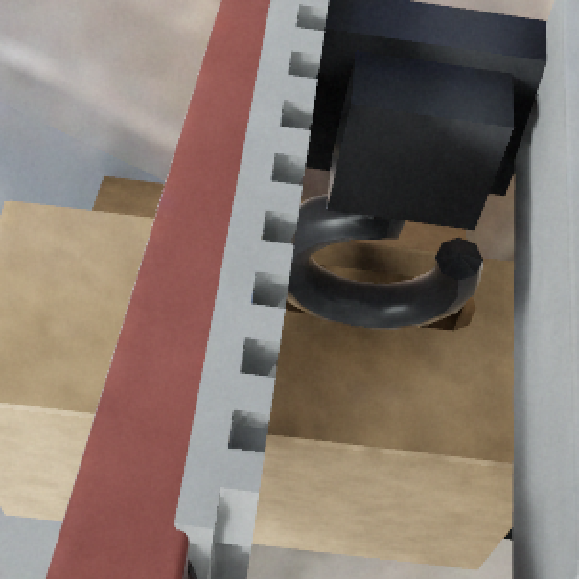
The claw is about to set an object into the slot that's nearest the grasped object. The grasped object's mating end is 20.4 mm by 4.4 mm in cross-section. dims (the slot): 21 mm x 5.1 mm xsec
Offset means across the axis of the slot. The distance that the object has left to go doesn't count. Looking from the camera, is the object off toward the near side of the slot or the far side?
Near side
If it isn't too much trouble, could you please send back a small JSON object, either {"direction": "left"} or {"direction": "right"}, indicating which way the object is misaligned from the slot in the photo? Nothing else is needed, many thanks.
{"direction": "left"}
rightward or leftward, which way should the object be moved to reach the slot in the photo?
rightward
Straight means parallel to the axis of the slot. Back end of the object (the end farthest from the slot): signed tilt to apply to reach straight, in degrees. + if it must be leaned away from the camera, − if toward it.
-8°
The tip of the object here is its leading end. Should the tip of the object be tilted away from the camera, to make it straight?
Yes
